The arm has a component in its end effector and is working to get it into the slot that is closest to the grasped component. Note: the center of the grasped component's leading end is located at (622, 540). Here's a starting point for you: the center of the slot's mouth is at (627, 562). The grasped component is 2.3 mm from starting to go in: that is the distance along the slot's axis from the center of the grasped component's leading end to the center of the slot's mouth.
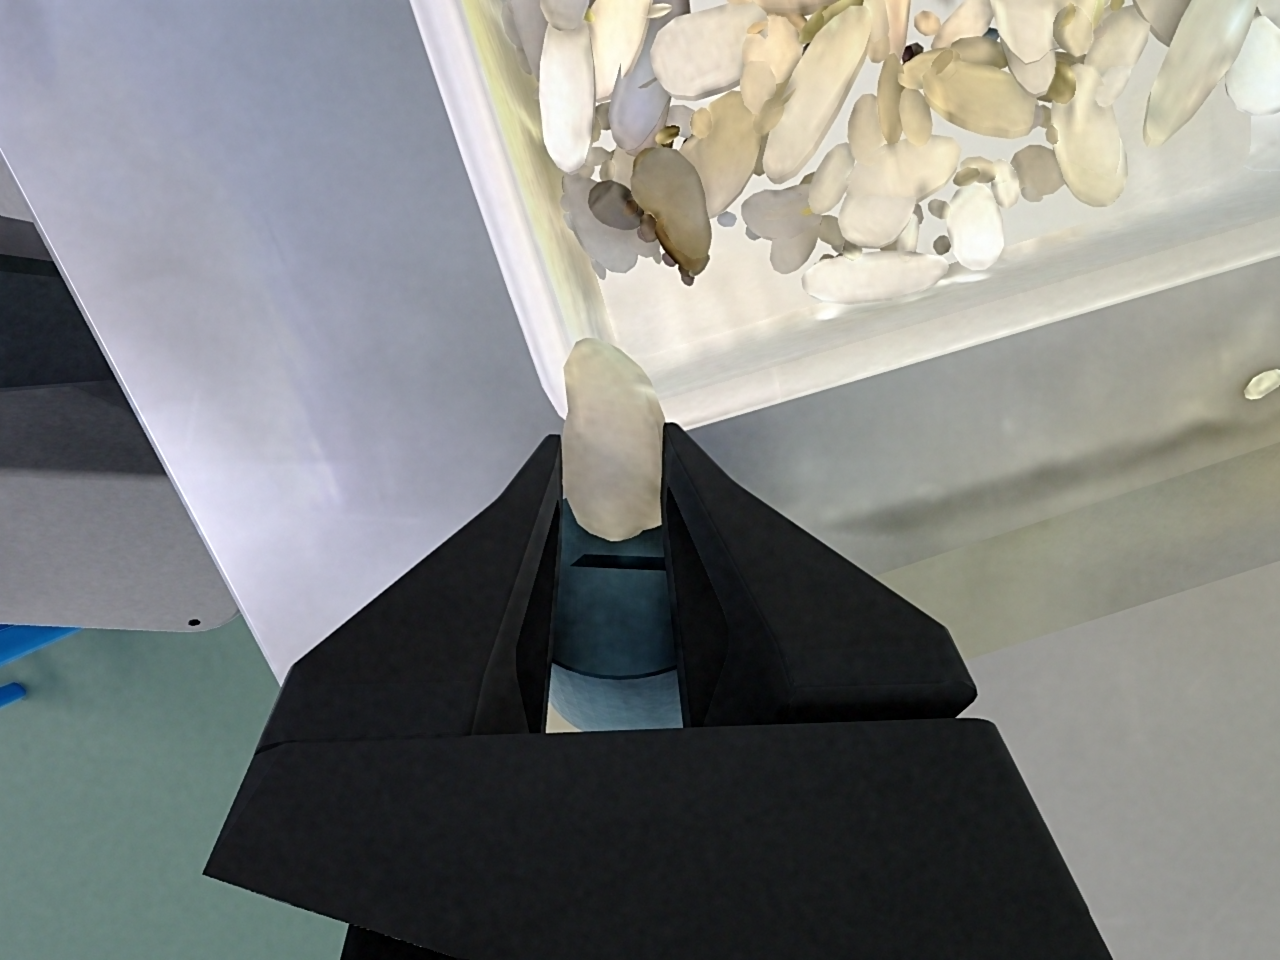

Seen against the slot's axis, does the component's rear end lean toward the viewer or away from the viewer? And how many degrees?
away, 22 deg
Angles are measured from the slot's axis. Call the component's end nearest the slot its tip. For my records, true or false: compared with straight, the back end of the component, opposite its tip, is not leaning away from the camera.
False
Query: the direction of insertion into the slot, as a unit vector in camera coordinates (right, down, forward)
[0.07, 0.72, 0.69]
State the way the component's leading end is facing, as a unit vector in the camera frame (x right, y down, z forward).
[0.09, 0.93, 0.36]
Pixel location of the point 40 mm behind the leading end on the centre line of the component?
(603, 375)
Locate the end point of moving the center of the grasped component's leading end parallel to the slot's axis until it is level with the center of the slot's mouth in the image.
(623, 546)
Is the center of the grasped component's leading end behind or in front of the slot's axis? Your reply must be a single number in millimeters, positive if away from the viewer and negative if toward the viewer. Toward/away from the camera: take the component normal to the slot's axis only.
+5.1
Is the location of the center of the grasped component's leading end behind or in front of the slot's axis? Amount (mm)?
behind, 5.1 mm
